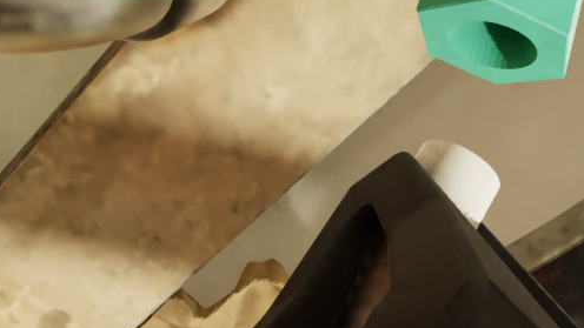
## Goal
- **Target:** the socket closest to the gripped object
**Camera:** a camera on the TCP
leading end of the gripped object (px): (460, 167)
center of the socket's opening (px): (492, 46)
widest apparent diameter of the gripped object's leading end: 88 px
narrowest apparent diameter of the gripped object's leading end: 36 px
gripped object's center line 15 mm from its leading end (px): (422, 231)
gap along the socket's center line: 27 mm
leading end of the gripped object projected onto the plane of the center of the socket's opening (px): (493, 46)
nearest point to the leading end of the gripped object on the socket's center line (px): (459, 167)
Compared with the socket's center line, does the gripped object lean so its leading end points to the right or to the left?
right
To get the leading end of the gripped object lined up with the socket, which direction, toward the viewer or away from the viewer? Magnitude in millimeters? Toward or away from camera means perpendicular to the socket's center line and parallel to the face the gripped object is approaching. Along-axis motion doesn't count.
0 mm
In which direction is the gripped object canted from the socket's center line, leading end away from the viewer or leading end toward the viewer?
away
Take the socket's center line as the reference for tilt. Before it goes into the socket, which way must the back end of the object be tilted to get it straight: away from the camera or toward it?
The back end must be tilted 6° away from the camera.
